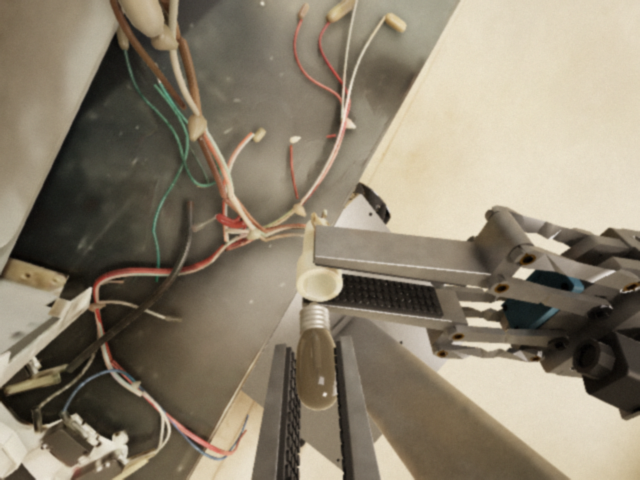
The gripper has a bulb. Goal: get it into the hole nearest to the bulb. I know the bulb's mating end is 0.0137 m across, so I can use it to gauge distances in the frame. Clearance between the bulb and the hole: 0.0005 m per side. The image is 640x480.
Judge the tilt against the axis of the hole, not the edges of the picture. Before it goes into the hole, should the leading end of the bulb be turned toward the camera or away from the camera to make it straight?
away
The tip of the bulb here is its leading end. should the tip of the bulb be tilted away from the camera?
yes
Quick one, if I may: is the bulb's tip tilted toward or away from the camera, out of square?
Toward
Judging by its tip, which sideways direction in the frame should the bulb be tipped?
Right
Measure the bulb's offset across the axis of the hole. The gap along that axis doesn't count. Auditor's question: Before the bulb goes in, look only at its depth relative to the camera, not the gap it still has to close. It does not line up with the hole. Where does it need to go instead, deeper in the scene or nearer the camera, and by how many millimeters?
Nearer the camera, 10.0 mm
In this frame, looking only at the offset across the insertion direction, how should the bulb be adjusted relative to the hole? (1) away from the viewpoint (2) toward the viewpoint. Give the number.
2
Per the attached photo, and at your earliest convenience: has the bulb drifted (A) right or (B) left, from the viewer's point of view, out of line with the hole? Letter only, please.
B
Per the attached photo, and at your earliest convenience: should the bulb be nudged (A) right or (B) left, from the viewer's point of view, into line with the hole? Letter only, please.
A
